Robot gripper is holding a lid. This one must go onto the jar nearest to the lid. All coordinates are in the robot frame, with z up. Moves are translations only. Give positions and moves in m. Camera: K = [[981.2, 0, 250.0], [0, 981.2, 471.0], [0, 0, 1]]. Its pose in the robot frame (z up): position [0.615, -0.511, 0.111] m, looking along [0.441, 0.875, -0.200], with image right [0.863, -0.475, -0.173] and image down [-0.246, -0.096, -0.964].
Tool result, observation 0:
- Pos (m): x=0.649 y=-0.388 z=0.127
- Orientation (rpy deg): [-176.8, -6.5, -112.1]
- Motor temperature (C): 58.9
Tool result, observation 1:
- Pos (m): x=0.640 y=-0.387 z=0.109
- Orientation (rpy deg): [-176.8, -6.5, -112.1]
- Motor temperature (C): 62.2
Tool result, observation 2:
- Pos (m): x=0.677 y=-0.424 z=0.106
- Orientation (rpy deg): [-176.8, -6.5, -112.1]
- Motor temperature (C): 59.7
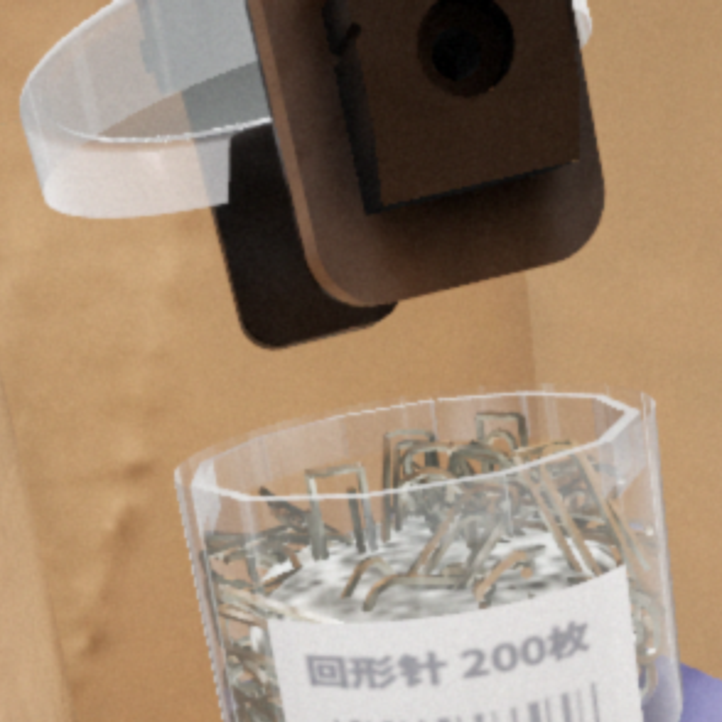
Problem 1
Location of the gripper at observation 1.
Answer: x=0.640 y=-0.387 z=0.109
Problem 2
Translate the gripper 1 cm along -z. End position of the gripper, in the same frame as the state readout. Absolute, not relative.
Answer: x=0.677 y=-0.424 z=0.096
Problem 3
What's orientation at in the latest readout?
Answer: [-176.8, -6.5, -112.1]
